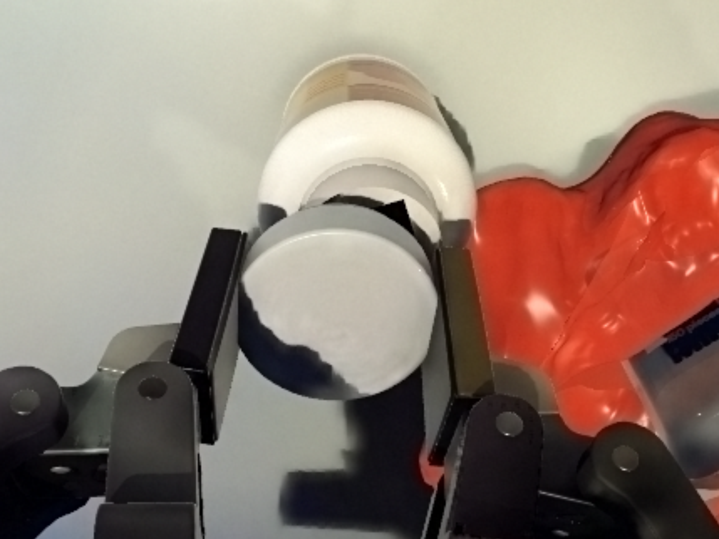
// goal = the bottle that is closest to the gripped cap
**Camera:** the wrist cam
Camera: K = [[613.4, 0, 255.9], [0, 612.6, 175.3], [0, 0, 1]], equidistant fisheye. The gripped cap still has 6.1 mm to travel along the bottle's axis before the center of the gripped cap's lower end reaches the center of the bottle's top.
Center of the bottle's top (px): [370, 254]
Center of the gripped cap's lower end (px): [336, 282]
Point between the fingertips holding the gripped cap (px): [338, 273]
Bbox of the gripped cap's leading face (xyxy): [251, 203, 422, 350]
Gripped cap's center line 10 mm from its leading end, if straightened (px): [335, 308]
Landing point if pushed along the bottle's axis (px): [337, 267]
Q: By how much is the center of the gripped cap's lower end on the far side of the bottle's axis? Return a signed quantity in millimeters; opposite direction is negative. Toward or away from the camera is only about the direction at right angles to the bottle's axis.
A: 3
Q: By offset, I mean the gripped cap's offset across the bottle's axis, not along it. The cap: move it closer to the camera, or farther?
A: Closer
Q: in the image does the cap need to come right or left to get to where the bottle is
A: right
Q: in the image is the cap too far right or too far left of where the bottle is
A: too far left
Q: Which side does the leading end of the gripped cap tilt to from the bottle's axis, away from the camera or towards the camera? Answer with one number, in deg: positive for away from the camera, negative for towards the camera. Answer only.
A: 0.6
